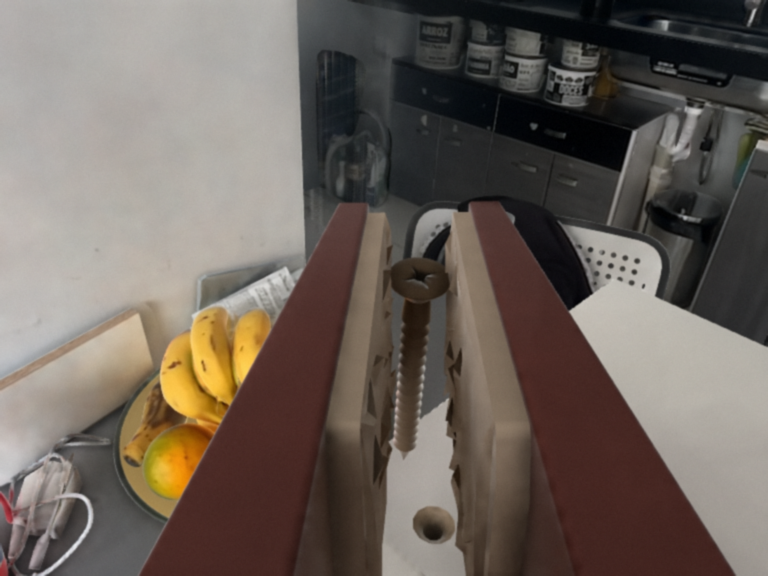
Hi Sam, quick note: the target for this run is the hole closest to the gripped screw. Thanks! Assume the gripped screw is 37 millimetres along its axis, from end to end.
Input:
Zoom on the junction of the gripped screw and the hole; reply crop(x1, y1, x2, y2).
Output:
crop(200, 216, 560, 576)
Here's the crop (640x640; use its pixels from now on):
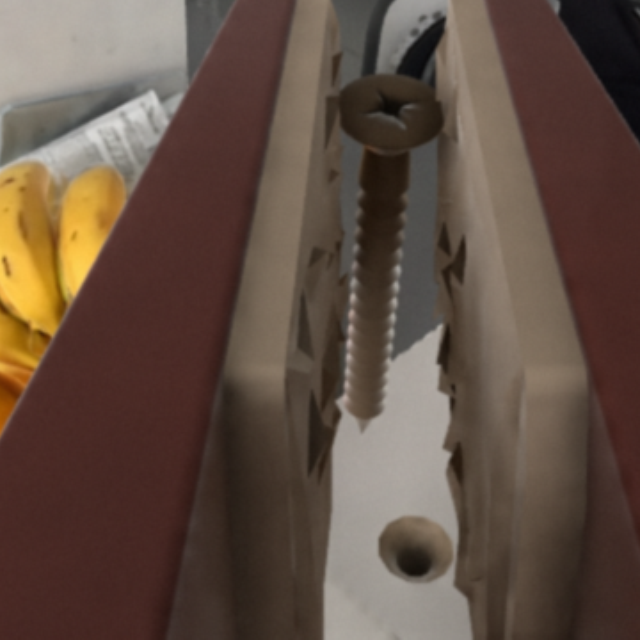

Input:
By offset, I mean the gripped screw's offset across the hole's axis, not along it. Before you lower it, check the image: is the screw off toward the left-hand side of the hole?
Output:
Yes

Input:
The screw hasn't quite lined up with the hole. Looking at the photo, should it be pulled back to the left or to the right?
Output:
It should be pulled back to the right.

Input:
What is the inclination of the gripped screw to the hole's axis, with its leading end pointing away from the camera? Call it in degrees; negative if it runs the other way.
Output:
7

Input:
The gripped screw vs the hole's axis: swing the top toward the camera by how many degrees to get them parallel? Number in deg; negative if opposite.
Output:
-7

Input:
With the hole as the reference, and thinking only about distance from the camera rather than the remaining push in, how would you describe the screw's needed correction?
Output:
Further from the camera

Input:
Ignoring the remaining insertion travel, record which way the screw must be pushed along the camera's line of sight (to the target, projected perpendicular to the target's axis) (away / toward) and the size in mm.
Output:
Away, 4.9 mm
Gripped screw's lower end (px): [361, 434]
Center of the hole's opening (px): [415, 548]
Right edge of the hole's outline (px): [448, 553]
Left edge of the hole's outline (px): [383, 543]
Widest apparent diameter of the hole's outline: 65 px
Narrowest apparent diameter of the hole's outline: 55 px
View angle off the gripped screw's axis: 34°
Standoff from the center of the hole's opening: 21.6 mm
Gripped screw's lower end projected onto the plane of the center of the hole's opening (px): [347, 581]
